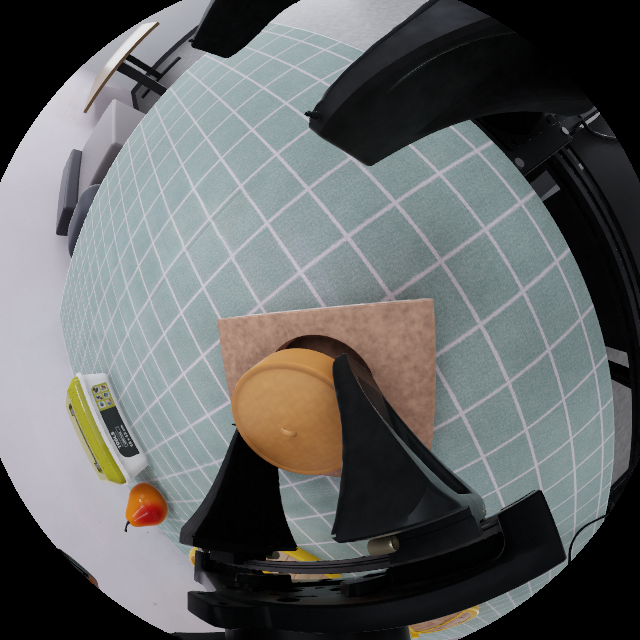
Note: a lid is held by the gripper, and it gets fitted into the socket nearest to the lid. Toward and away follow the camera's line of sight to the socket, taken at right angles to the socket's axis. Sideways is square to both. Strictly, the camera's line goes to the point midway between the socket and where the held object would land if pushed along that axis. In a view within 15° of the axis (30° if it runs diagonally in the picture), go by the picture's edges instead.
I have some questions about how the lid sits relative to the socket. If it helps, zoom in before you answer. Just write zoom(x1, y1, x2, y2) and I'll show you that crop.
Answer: zoom(240, 310, 450, 520)
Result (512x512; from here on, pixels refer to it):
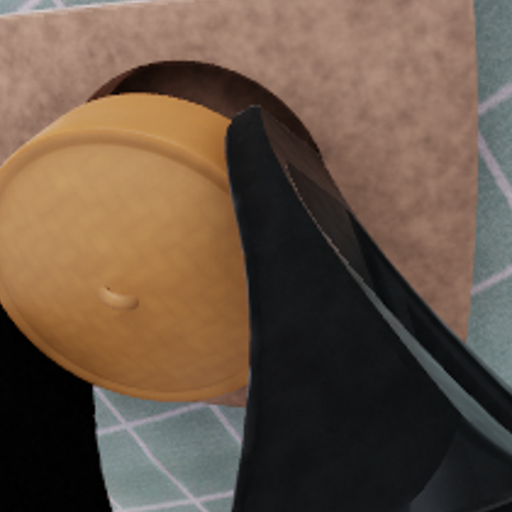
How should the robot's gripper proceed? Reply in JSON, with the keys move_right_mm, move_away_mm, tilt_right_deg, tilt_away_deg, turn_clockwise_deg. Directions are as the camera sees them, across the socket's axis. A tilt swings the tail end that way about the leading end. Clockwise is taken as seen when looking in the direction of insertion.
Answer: {"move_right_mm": 0.2, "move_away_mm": -4.2, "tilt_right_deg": -6, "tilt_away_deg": -2, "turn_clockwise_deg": 0}
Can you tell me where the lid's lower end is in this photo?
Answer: [155, 236]
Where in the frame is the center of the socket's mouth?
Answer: [186, 202]
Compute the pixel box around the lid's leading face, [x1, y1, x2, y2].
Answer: [21, 93, 308, 348]
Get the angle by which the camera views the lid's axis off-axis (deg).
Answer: 36
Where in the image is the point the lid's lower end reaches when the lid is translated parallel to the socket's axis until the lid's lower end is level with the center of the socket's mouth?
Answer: [174, 214]
